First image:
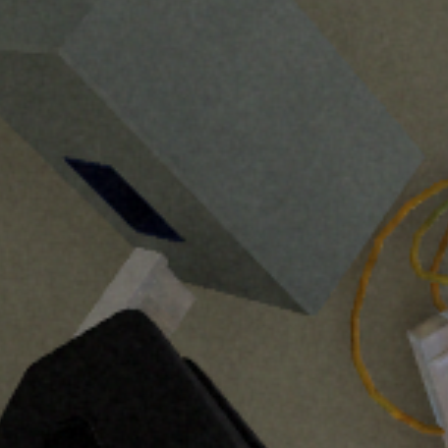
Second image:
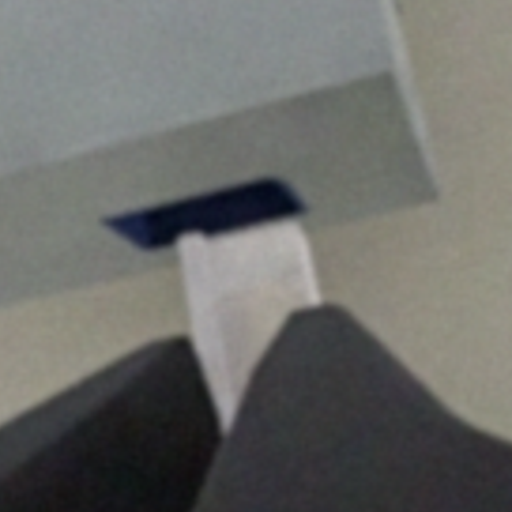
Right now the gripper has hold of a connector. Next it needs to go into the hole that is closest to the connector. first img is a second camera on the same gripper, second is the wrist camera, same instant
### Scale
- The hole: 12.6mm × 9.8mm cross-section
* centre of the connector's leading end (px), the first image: (169, 270)
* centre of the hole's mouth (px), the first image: (124, 200)
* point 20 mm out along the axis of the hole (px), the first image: (16, 345)
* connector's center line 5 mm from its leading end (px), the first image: (143, 307)
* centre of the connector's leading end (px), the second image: (242, 233)
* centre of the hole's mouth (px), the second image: (208, 216)
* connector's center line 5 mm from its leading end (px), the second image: (256, 306)
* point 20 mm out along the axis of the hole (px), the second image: (255, 482)
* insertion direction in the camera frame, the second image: [-0.17, -0.94, 0.30]
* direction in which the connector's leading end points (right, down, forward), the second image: [-0.17, -0.93, 0.32]
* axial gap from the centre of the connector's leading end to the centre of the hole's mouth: 4.8 mm
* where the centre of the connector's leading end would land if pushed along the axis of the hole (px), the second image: (229, 165)
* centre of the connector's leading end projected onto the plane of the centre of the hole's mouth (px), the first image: (195, 234)

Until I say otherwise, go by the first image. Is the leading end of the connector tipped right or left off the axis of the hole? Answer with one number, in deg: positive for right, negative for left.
-1

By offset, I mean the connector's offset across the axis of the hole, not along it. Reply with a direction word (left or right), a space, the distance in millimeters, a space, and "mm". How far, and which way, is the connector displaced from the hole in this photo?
right 8.4 mm

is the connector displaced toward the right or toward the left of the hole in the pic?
toward the right

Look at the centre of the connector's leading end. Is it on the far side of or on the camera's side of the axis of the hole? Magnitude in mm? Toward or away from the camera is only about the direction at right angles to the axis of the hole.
camera's side, 5.8 mm

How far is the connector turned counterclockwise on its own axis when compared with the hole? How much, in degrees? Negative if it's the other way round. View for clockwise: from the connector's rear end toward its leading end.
-3

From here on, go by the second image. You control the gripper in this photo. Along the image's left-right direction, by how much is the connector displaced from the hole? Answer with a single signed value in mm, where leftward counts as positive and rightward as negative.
-2.1 mm

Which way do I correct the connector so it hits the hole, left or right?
left
